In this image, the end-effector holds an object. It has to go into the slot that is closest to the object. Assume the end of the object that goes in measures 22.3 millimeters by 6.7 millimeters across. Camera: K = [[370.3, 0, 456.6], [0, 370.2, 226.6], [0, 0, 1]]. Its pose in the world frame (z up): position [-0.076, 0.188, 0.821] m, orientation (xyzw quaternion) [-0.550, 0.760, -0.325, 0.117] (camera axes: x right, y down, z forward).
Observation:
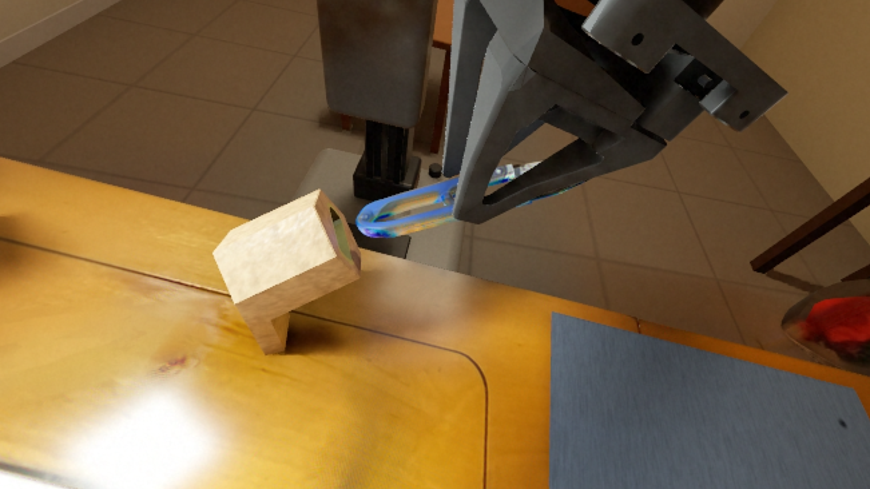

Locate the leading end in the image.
(357, 225)
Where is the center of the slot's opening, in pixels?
(340, 233)
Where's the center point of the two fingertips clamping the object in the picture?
(459, 198)
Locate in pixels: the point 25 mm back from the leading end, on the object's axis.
(409, 211)
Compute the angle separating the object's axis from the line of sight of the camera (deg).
76.3
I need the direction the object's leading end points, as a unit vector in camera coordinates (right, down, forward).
[-0.97, 0.26, -0.01]
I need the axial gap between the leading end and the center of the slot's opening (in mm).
9
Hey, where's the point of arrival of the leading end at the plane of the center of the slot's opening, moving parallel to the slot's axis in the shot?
(340, 233)
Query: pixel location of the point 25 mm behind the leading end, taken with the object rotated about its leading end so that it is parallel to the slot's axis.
(406, 202)
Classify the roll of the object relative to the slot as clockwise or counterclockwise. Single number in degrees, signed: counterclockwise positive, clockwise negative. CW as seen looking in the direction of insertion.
-7.5
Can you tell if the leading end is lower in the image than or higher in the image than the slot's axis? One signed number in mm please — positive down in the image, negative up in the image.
0
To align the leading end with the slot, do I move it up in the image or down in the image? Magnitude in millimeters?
0 mm
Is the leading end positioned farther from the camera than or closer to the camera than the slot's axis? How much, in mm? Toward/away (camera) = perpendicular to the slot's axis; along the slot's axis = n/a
Unclear from this view: somewhere between 8 mm closer and 2 mm farther. I'd look again from closer, or from another side.
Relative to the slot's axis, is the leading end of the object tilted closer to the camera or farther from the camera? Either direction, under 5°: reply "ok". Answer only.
ok
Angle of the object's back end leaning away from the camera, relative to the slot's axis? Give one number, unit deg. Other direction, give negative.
-1.5
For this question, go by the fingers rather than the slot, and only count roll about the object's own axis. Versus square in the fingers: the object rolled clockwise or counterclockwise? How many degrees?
1.4° clockwise
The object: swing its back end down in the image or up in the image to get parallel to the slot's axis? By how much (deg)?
10.0° up
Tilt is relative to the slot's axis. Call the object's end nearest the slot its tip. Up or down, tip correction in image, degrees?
Down 10.0°
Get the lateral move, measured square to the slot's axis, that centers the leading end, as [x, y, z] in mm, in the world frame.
[0.0, 0.1, 0.2]
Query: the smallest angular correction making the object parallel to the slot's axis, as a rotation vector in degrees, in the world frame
[-5, 4, 8]
